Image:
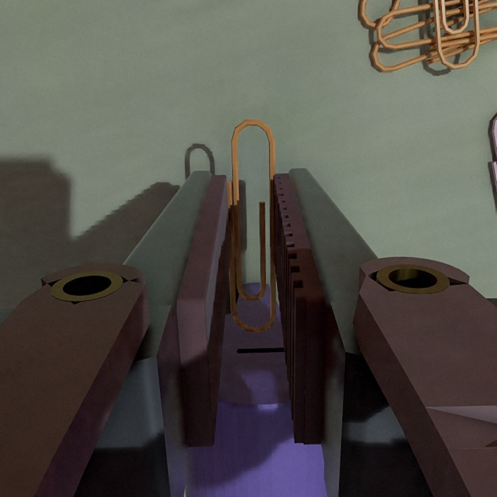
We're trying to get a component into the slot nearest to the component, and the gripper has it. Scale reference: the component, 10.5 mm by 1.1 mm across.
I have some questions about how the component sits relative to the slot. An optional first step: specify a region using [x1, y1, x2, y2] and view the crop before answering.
[100, 170, 340, 410]
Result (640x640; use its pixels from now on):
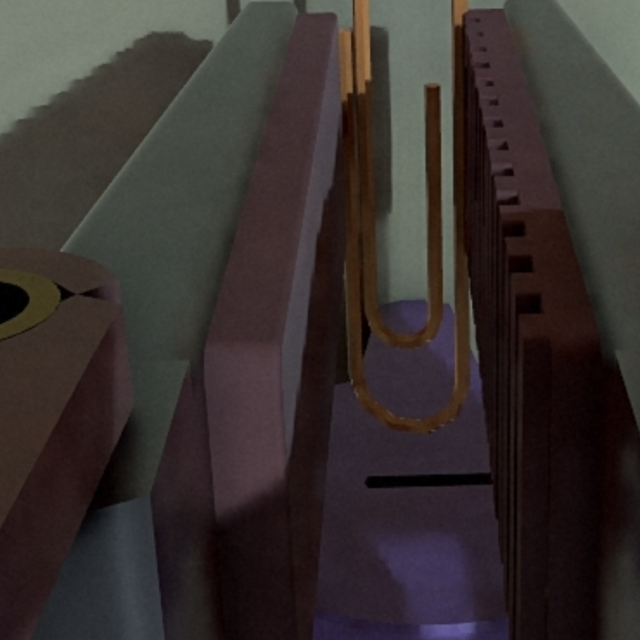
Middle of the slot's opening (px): (429, 480)
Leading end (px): (409, 431)
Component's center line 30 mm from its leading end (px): (402, 90)
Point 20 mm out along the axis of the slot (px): (427, 267)
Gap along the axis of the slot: 5 mm
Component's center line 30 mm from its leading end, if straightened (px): (404, 92)
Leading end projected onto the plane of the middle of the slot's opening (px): (410, 478)
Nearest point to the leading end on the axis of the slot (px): (428, 433)

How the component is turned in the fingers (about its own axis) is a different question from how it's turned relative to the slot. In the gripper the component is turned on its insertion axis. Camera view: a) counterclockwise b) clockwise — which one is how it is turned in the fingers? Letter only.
b

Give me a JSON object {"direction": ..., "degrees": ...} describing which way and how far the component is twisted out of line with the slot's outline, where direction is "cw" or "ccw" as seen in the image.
{"direction": "cw", "degrees": 16}

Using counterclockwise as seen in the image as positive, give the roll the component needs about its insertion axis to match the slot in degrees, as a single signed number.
16

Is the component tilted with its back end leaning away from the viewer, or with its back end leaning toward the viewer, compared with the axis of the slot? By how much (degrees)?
Away, 1°

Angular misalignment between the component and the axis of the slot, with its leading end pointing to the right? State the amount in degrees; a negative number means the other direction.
0
